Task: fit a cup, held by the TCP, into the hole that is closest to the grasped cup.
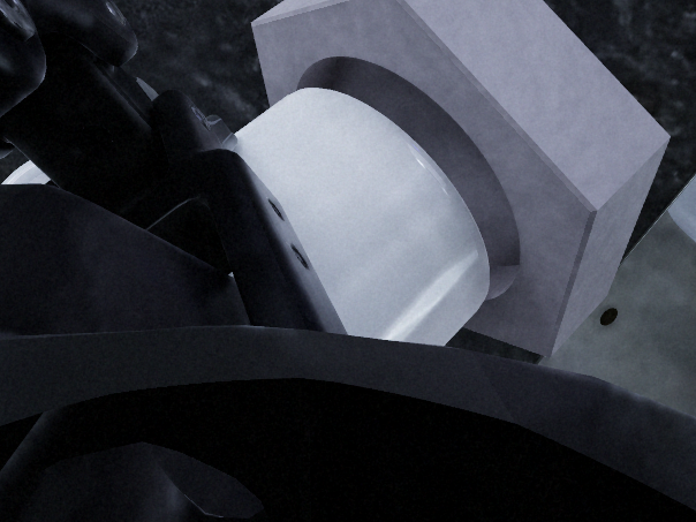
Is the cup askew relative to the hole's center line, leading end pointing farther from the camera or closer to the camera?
closer
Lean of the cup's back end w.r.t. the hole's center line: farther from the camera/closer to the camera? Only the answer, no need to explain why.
farther
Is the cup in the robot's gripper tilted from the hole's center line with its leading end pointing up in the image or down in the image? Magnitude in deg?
up, 1°
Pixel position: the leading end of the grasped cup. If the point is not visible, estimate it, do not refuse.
(380, 202)
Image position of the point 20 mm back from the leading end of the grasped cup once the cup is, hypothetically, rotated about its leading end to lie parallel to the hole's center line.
(320, 253)
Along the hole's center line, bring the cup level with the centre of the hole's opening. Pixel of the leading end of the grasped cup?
(393, 191)
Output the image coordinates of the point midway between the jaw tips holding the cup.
(286, 279)
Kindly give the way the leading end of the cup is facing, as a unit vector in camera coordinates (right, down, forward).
[0.73, -0.62, 0.28]
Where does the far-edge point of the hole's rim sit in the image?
(349, 226)
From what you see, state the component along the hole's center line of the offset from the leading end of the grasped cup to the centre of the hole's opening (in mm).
4.5 mm
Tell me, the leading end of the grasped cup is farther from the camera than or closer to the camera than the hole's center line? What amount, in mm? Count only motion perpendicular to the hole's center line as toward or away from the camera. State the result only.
farther, 1.7 mm
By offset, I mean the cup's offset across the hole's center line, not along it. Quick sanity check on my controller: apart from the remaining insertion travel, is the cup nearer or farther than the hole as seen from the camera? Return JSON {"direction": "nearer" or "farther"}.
{"direction": "farther"}
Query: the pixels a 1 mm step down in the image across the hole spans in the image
4.2
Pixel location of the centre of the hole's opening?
(394, 187)
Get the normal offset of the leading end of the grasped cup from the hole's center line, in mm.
1.8 mm
